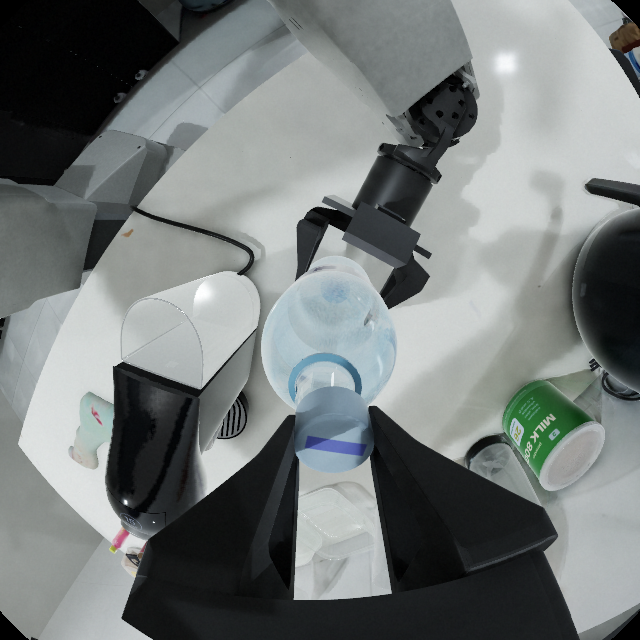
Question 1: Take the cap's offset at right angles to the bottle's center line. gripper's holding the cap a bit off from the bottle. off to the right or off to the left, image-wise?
to the right
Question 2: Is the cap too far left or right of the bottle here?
right
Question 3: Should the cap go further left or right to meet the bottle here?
left
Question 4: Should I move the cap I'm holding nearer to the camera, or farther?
I should move it nearer.
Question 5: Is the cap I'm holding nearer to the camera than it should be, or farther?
It's farther than it should be.
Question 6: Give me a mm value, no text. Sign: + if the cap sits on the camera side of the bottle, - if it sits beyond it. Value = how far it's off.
-2
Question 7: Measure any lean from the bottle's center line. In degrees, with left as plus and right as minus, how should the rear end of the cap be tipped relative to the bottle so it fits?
+4.4°
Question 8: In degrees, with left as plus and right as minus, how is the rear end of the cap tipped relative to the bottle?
-4.4°
